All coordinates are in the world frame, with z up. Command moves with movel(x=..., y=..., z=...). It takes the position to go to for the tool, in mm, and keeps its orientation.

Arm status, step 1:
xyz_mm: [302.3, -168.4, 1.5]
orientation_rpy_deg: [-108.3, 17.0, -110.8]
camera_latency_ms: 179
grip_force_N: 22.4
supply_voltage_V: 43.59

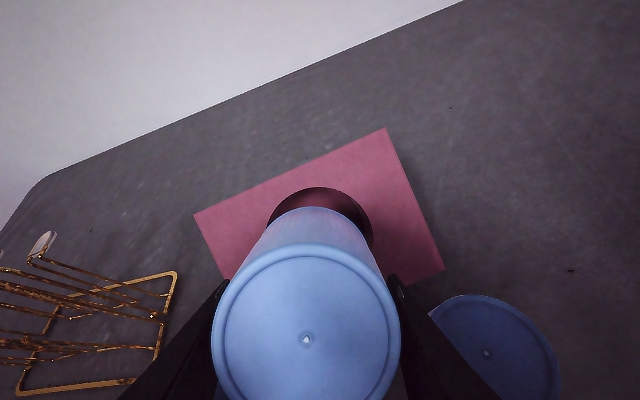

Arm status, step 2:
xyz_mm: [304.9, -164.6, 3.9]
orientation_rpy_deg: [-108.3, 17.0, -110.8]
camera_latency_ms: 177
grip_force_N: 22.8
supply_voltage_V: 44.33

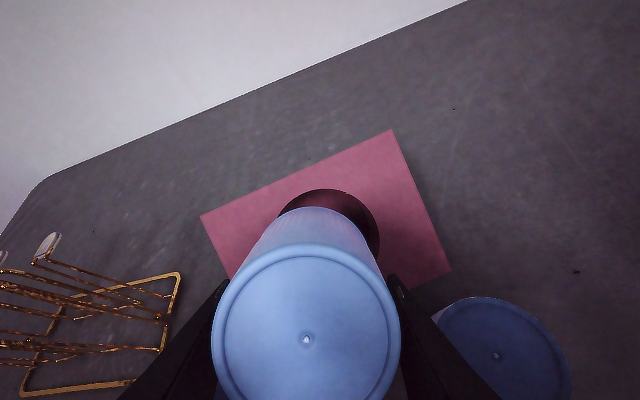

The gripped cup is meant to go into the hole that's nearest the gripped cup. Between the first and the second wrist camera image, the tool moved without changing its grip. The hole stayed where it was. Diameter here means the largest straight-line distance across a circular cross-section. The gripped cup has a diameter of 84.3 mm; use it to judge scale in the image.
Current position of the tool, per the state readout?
[304.9, -164.6, 3.9]
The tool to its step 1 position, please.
movel(x=302.3, y=-168.4, z=1.5)
